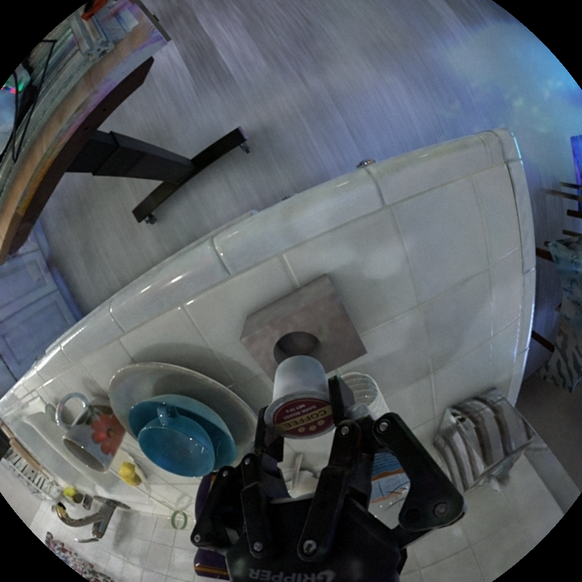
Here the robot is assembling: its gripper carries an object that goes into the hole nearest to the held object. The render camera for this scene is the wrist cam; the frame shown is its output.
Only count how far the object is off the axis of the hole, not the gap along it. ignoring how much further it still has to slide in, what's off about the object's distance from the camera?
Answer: it's too far
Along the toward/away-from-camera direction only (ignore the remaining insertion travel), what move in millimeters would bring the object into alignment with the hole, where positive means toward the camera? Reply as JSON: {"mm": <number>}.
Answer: {"mm": 6}
